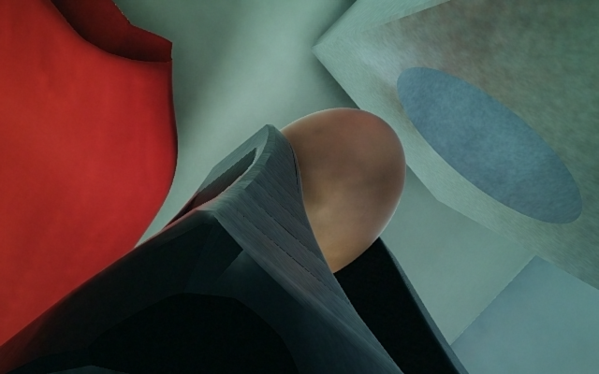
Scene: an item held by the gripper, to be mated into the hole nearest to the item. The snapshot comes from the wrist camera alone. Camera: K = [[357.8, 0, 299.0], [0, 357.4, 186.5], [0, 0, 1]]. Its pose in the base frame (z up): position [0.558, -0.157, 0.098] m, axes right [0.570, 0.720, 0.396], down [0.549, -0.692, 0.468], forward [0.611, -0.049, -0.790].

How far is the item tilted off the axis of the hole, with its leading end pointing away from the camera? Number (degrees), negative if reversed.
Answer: -0.5
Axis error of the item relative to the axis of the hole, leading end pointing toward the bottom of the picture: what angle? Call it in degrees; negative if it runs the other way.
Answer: 1.4
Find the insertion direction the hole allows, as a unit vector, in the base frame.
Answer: [-0.01, 1.00, 0.00]
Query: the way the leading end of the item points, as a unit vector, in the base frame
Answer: [0.00, 1.00, 0.02]
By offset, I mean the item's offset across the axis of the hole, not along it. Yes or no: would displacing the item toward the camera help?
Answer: Yes
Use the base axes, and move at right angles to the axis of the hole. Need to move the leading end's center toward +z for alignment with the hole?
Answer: Yes
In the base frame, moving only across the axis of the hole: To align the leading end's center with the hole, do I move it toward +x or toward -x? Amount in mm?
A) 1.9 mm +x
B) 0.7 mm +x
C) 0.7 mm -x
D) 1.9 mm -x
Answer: D
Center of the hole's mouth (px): [474, 148]
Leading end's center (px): [389, 126]
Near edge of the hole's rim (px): [526, 122]
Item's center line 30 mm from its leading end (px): [310, 200]
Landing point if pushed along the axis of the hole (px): [400, 115]
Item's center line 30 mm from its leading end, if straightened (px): [312, 201]
